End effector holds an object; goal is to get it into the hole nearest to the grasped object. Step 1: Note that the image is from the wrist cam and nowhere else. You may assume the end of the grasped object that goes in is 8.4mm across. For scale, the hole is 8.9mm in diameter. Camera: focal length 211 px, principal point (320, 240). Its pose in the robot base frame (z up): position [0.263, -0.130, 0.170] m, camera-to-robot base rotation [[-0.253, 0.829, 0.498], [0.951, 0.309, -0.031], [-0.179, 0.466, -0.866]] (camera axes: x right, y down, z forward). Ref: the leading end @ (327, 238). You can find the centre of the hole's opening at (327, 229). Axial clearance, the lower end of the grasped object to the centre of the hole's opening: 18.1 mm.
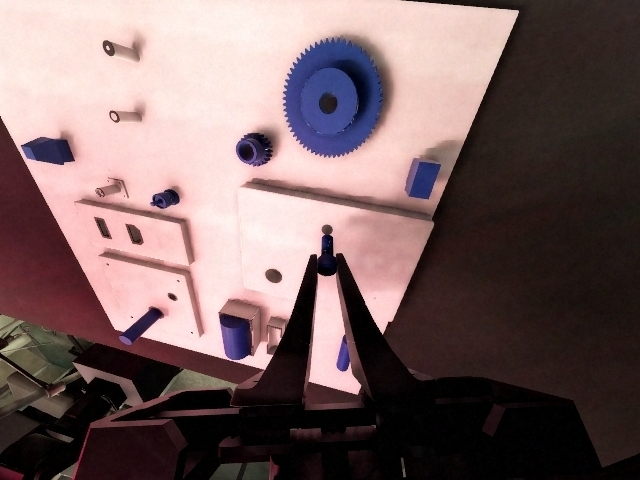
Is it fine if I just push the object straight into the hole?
No. Tilt the object's back end 12° to the left and 14° toward the viewer, pivoting on its leading end. Move the object 2 mm to the left and 3 mm away from the viewer. Then slide it straight in.
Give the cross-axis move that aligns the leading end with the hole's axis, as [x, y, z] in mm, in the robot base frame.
[2.7, -2.2, 0.0]
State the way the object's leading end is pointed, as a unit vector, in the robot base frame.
[-0.23, -0.21, -0.95]
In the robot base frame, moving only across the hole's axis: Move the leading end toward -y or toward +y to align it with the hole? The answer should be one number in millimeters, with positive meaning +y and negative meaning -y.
-2
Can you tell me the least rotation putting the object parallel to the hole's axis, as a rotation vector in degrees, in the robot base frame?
[12, -14, 0]
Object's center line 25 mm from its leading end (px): (327, 265)
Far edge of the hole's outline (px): (325, 234)
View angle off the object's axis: 44°
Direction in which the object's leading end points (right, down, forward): [0.03, -0.70, 0.71]
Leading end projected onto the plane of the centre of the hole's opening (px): (330, 227)
